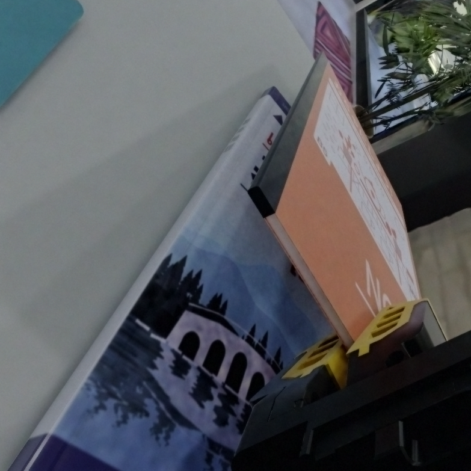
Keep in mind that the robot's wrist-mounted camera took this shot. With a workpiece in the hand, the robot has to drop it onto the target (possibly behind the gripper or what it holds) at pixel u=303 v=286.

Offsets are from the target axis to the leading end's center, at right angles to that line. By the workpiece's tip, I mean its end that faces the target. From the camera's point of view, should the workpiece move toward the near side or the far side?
Toward the near side.

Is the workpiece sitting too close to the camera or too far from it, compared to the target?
Too far

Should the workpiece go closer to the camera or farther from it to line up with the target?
Closer

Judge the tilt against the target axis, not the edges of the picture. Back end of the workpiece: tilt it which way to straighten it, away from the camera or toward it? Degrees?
Toward the camera, 13°

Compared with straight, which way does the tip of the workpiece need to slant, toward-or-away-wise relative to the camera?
Away from the camera

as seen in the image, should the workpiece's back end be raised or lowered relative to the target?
it should be lowered.

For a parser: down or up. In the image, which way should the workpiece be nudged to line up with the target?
down

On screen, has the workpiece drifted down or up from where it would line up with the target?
Up

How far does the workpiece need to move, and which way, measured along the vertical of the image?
34.6 mm toward the bottom
